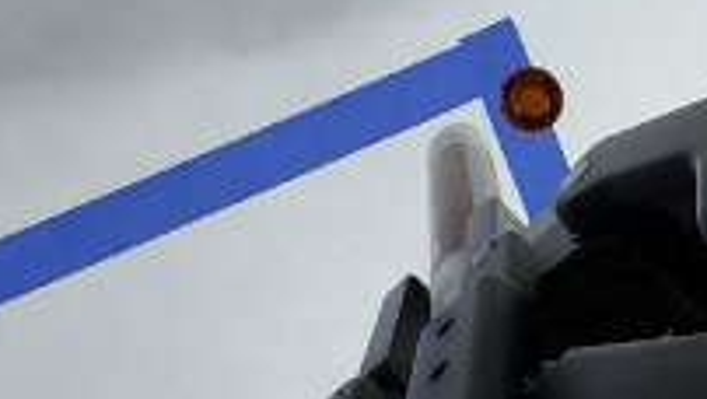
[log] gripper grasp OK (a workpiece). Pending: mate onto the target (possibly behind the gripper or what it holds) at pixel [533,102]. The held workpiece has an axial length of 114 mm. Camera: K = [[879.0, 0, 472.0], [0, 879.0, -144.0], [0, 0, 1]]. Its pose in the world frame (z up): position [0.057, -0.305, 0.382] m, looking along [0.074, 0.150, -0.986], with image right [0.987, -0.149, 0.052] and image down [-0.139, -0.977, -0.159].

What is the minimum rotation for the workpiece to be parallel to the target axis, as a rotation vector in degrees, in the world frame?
[-8, 1, 0]

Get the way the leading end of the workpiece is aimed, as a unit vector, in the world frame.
[0.02, 0.14, -0.99]

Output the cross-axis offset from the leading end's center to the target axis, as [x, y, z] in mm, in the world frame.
[23.6, 9.8, 0.0]

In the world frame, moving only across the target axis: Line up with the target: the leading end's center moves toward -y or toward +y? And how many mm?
10 mm +y

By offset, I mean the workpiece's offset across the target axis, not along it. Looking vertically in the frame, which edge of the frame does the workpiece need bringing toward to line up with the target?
The top edge

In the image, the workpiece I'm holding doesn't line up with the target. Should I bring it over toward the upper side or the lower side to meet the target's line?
upper

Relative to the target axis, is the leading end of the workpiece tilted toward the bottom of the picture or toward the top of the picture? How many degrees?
7.9 degrees up

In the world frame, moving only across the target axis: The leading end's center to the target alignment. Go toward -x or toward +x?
+x

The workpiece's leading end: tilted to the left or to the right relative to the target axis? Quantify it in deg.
0.2 degrees left

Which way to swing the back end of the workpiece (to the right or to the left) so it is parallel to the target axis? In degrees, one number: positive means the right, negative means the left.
-0.2

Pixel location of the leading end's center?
(459, 154)

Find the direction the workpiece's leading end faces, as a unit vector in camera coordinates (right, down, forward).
[-0.06, 0.02, 1.00]

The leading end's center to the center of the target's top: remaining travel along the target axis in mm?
Unclear when looking along the axis: about 0 to 27 mm. A look from the side would settle it.

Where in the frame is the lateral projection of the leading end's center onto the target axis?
(537, 105)
